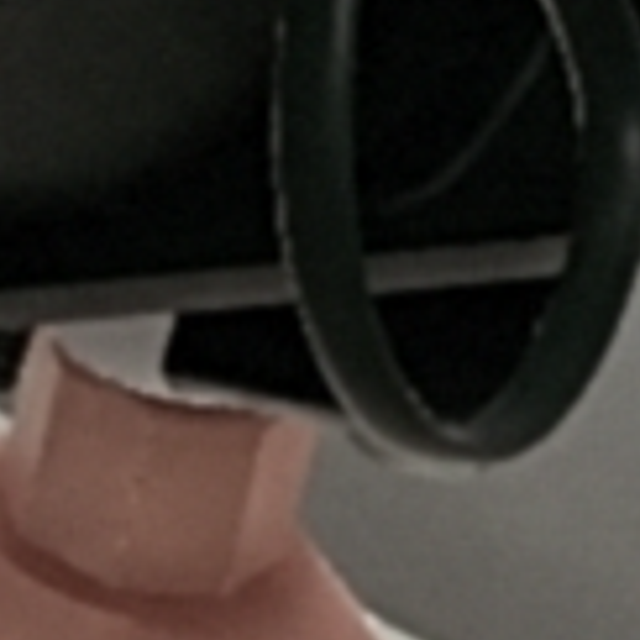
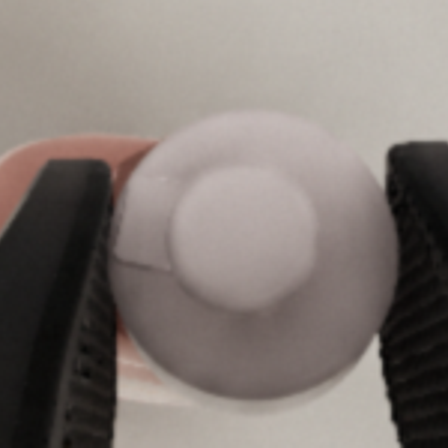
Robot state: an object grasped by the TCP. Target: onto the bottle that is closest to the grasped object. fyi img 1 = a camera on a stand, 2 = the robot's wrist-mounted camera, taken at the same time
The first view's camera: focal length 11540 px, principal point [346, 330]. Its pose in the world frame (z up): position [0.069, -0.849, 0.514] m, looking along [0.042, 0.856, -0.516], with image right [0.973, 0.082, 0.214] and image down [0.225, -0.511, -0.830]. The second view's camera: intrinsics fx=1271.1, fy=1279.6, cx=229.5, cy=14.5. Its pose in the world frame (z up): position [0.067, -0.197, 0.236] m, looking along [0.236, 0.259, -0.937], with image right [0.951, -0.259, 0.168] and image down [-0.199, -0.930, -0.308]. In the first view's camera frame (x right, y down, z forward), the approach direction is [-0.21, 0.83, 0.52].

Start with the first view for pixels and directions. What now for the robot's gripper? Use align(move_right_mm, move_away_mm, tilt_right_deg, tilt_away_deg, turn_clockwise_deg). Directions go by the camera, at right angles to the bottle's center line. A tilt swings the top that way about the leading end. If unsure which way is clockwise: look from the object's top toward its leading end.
align(-2.6, 7.1, 8, -7, 0)
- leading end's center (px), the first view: [228, 335]
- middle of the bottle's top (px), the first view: [185, 347]
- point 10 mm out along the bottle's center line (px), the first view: [216, 223]
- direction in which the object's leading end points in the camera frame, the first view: [-0.08, 0.91, 0.40]
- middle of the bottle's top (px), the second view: [199, 222]
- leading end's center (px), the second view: [250, 279]
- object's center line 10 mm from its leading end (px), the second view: [252, 257]
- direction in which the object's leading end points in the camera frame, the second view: [0.00, 0.39, 0.92]
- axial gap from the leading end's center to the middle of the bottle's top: 6.0 mm
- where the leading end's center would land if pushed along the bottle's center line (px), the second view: [239, 286]
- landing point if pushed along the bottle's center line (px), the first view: [210, 409]
